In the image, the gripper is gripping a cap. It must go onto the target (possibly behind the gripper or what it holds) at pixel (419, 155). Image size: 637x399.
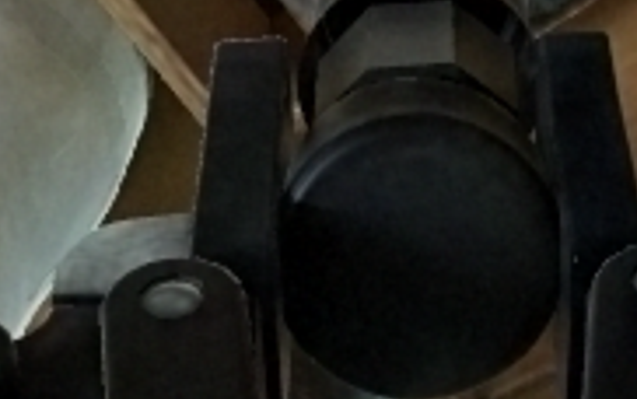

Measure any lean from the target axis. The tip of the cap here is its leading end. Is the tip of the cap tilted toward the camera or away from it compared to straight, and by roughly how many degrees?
Away from the camera, 16°
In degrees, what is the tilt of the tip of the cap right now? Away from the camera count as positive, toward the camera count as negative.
+16°
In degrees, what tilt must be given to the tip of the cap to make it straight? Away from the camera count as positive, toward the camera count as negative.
-16°
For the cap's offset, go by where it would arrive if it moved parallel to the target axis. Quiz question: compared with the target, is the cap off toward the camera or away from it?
Away from it
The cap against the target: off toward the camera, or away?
away
